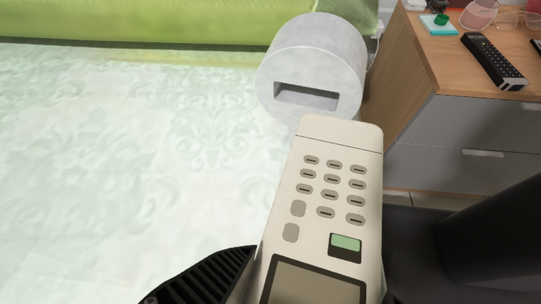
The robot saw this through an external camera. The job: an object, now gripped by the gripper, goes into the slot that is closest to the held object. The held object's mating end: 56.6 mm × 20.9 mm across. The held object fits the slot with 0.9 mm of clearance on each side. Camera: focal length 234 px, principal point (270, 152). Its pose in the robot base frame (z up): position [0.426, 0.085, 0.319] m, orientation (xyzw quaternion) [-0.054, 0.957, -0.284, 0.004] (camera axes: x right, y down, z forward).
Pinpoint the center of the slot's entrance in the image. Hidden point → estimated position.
(304, 96)
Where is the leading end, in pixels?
(338, 126)
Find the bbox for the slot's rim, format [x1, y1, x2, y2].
[273, 80, 340, 112]
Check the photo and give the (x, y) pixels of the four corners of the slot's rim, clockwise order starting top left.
(273, 80), (340, 93), (335, 112), (273, 100)
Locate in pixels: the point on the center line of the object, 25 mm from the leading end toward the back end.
(334, 152)
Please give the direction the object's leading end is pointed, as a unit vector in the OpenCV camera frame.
[0.29, -0.75, 0.59]
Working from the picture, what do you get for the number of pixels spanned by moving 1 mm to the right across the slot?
1.1
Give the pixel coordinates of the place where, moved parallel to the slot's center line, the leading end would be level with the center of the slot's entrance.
(345, 92)
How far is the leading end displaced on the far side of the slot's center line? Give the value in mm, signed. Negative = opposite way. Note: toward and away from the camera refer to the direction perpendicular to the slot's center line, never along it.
-13.9
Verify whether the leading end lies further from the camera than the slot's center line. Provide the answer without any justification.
No
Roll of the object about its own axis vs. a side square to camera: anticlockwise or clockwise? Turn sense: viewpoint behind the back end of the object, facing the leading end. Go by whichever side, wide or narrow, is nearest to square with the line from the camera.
Clockwise
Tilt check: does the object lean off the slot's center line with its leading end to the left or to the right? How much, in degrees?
1° left
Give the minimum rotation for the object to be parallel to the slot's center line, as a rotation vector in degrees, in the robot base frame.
[-5, 1, -1]
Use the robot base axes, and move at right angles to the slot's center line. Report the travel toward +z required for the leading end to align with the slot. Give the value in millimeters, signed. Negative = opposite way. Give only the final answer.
-14.4
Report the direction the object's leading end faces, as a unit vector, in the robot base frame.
[-0.19, -0.98, -0.08]
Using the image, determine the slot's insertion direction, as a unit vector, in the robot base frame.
[-0.20, -0.98, 0.00]
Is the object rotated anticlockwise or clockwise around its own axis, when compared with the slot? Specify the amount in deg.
1° anticlockwise
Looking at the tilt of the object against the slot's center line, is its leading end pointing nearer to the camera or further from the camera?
Further
